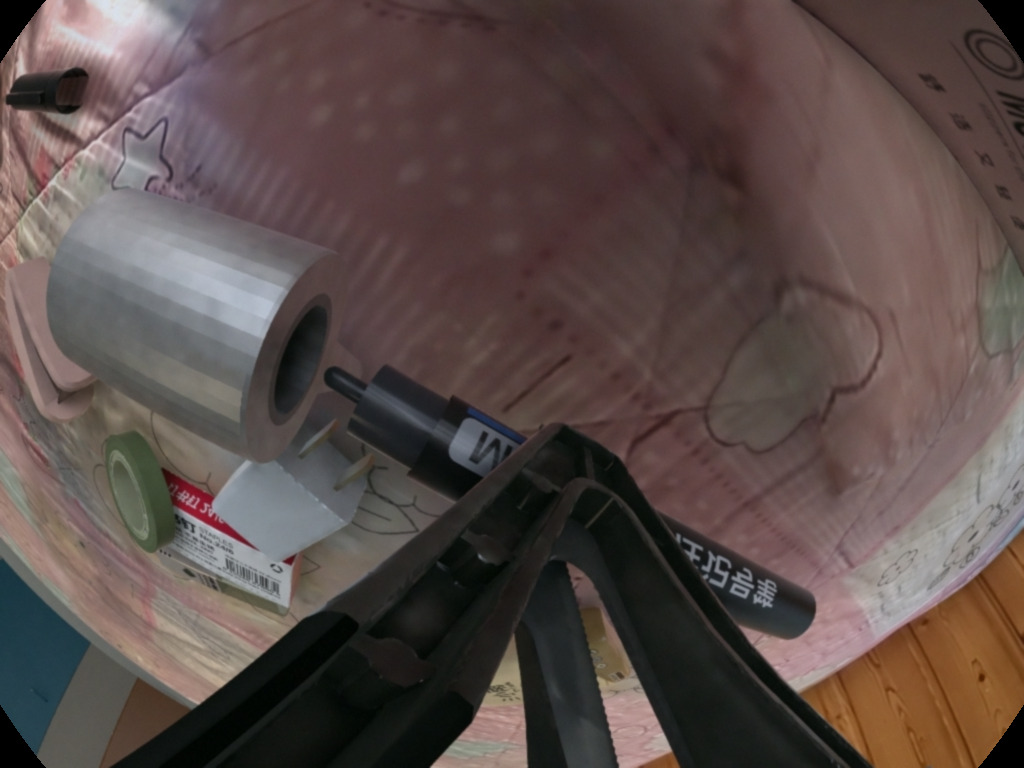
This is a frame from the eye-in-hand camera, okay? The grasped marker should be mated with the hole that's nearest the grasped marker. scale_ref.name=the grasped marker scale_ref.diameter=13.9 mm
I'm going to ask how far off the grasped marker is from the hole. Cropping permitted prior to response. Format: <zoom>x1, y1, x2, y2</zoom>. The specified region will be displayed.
<zoom>260, 170, 590, 500</zoom>
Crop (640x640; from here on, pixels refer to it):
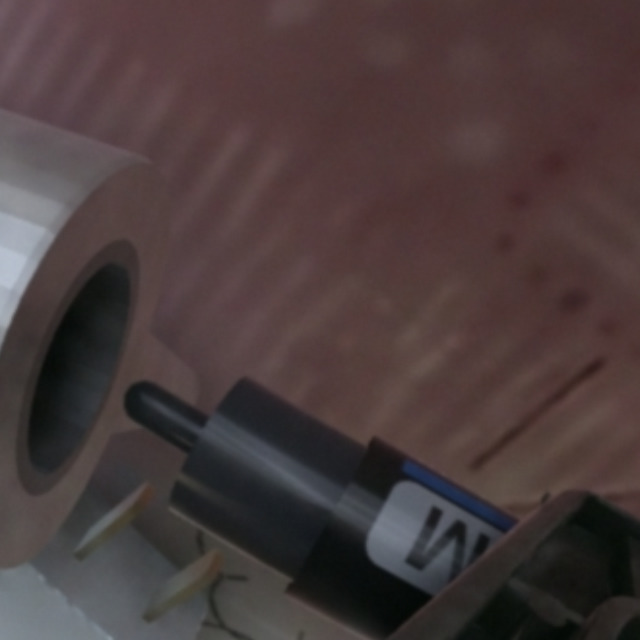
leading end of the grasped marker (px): [126, 390]

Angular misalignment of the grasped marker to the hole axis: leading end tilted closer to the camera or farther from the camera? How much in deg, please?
farther, 1 degree

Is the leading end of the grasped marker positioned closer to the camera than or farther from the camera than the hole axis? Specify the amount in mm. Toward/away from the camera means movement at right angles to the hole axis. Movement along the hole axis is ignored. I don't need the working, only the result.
farther, 4.4 mm
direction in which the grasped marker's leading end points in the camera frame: [-0.85, -0.51, -0.13]
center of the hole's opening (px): [81, 368]
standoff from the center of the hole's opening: 2.6 mm
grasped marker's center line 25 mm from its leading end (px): [408, 558]
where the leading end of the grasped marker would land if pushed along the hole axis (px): [96, 379]
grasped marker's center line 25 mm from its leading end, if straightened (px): [431, 505]
